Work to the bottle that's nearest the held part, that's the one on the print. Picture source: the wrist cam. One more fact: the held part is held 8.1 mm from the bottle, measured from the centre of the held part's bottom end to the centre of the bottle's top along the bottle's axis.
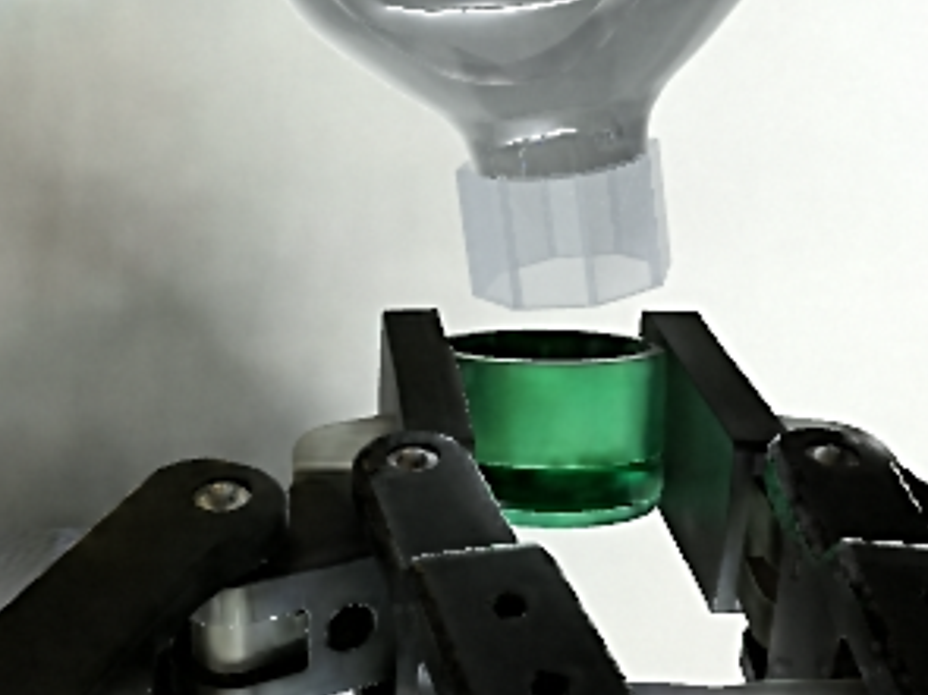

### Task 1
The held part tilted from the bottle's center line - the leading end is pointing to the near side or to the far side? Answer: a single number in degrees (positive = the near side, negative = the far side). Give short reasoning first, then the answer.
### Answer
Leading end at [544, 343]
10 mm back along its center line: [544, 421]
If it were straight, that would be at [554, 416]
The difference has a component of 5.4 px to the near side
At about 2.93 px/mm, that's 5.4 / 2.93 = 1.8 mm
Its tail end leans asin(1.8 / 10) = 10° that way, so its leading end points to the far side
Answer: -10
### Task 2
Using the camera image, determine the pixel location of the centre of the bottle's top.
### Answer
[572, 280]
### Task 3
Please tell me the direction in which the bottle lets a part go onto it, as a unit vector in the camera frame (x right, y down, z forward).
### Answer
[-0.15, -0.96, -0.22]
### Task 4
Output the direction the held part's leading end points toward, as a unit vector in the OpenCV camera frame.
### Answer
[-0.01, -1.00, -0.05]
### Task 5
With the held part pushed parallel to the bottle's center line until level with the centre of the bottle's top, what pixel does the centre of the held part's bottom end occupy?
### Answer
[537, 283]
